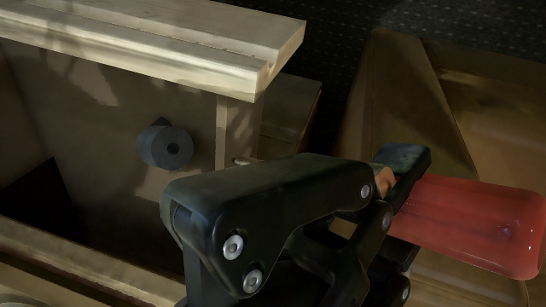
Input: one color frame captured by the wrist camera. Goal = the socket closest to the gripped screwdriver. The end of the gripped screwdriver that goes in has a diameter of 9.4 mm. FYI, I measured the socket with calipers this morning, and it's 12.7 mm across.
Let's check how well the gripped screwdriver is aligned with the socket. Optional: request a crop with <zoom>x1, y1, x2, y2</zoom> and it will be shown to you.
<zoom>160, 80, 300, 220</zoom>
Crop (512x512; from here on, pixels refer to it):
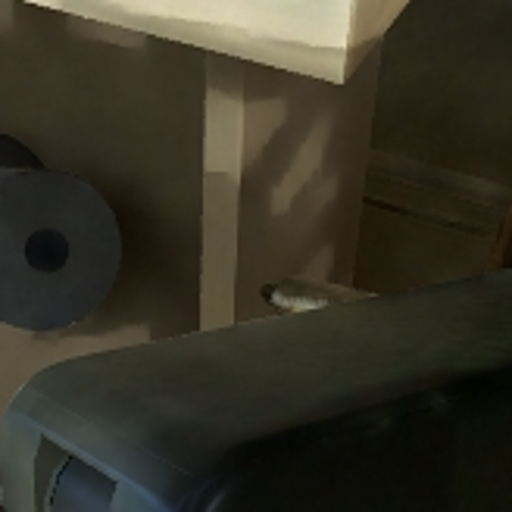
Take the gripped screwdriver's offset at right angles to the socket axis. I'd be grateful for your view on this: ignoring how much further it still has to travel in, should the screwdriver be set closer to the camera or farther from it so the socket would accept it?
closer
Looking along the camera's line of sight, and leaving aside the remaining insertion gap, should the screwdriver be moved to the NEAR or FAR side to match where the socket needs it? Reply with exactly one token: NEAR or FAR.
NEAR
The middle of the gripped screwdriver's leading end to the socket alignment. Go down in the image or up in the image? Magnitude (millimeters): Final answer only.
up, 0.8 mm
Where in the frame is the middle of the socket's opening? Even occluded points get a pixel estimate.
[47, 250]
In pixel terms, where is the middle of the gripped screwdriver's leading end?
[261, 289]
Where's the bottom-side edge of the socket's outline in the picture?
[42, 273]
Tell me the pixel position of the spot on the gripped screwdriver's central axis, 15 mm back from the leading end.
[302, 300]
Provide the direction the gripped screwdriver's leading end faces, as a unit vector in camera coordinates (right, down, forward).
[-0.66, -0.13, 0.74]
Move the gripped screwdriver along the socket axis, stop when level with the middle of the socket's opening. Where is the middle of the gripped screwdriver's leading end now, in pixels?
[65, 256]
